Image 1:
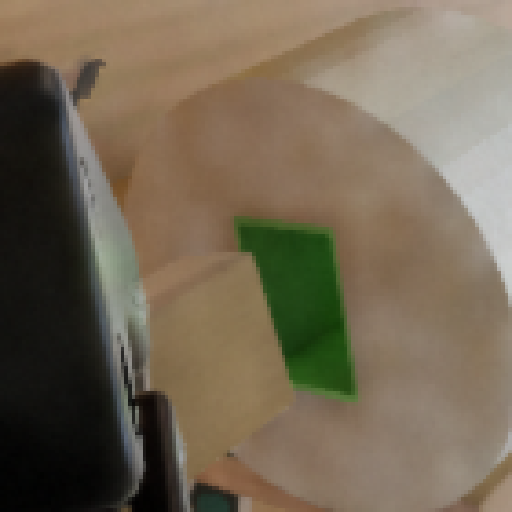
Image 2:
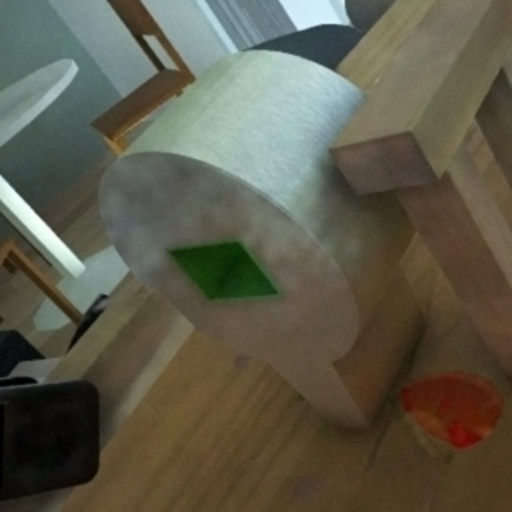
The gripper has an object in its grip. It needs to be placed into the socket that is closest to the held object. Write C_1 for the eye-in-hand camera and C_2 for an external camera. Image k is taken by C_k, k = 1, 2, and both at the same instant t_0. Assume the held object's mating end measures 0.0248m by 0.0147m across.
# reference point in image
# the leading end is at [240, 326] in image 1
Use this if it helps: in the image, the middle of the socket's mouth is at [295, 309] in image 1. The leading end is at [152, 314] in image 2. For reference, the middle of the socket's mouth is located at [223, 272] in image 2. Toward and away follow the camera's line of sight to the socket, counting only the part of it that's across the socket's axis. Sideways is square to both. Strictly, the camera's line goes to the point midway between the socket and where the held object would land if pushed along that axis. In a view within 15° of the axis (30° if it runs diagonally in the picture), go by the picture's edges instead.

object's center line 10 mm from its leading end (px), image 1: [199, 353]
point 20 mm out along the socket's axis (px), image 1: [221, 359]
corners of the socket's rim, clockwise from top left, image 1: [237, 223], [329, 234], [354, 396], [264, 375]
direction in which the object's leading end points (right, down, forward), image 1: [0.68, -0.35, 0.64]
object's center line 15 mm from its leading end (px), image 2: [116, 358]
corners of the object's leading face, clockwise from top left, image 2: [110, 301], [156, 287], [197, 327], [149, 337]
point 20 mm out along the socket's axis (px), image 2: [181, 327]
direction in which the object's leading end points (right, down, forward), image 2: [0.42, -0.68, 0.60]
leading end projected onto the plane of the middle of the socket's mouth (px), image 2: [195, 259]
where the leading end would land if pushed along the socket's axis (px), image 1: [316, 276]

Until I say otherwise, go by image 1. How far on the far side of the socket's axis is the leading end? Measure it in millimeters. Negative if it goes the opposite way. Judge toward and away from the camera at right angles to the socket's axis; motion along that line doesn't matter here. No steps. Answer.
-8.3

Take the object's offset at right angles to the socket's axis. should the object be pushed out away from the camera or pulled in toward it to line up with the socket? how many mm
pushed out away from the camera, 8.3 mm

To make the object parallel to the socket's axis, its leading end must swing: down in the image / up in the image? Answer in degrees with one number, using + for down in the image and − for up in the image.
0

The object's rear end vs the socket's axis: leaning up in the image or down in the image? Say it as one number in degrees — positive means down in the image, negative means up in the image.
0

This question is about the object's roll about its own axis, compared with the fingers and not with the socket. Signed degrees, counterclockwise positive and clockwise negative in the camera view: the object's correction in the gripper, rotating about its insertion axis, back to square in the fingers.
-8°

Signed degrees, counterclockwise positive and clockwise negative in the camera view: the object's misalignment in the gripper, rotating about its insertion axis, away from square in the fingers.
8°

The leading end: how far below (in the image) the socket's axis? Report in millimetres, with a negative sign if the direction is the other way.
-2.6

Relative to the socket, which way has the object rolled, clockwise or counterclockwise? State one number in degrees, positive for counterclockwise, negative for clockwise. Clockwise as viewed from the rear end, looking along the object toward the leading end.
8

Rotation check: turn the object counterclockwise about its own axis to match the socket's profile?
no

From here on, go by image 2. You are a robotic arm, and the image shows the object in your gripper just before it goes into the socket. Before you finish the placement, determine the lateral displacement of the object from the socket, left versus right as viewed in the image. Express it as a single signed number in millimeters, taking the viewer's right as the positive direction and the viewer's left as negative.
-8.0 mm

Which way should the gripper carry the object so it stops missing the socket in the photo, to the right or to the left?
It should carry it to the right.
